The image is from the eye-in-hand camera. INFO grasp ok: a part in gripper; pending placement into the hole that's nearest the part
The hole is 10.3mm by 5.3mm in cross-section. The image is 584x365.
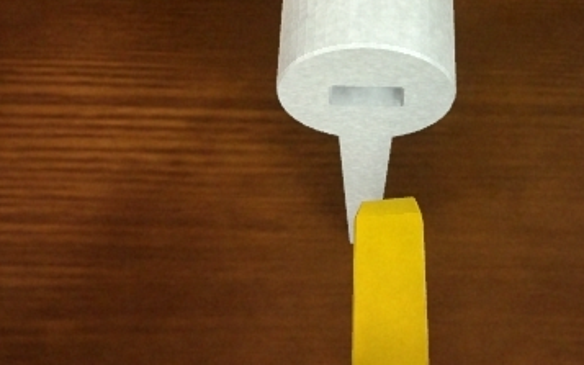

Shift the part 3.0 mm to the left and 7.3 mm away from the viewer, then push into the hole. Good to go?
Not yet. Swing the part's back end 10 degrees away from the viewer, pivoting on its leading end. Turn it 9 degrees clockwise, as seen from its back end. Then make that move, and push it straight in.
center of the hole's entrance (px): (366, 96)
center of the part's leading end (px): (388, 201)
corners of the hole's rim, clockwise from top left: (328, 85), (405, 87), (403, 107), (329, 105)
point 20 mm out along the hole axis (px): (363, 232)
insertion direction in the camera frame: [0.00, -0.86, 0.51]
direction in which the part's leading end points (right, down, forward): [-0.03, -0.77, 0.64]
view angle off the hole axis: 59 degrees
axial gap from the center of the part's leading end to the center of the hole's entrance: 19.0 mm
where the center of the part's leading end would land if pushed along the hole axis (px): (389, 68)
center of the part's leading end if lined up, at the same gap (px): (363, 225)
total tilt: 10 degrees
